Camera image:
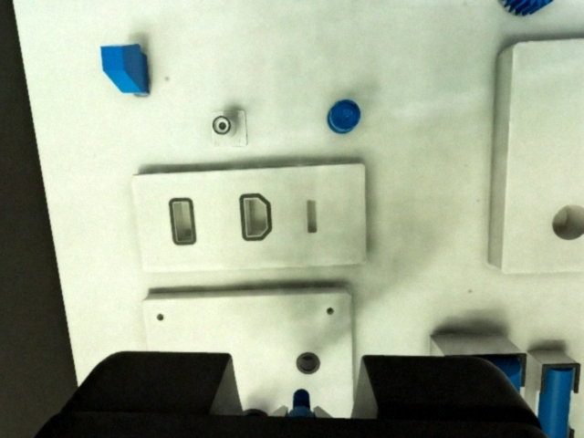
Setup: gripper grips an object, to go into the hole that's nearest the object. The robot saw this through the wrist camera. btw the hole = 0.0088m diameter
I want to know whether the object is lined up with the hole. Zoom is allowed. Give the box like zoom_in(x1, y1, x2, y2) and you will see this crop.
zoom_in(240, 328, 350, 438)
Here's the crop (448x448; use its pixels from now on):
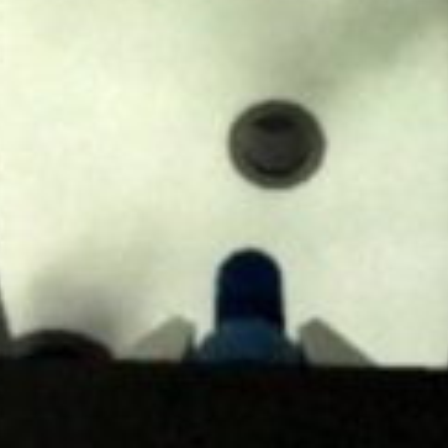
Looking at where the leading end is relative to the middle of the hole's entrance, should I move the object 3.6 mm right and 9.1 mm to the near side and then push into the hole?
Not yet. Tilt the object's back end 10 deg to the far side, pivoting on its leading end. Then make that move, and guide it straight in.
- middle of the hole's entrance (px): (276, 145)
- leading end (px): (249, 279)
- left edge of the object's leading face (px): (215, 279)
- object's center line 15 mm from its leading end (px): (247, 349)
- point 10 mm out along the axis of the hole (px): (277, 192)
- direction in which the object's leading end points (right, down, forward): [0.04, 0.02, 1.00]
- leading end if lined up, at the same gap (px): (278, 213)
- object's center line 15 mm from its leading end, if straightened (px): (248, 372)
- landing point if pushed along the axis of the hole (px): (249, 208)
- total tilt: 10 deg
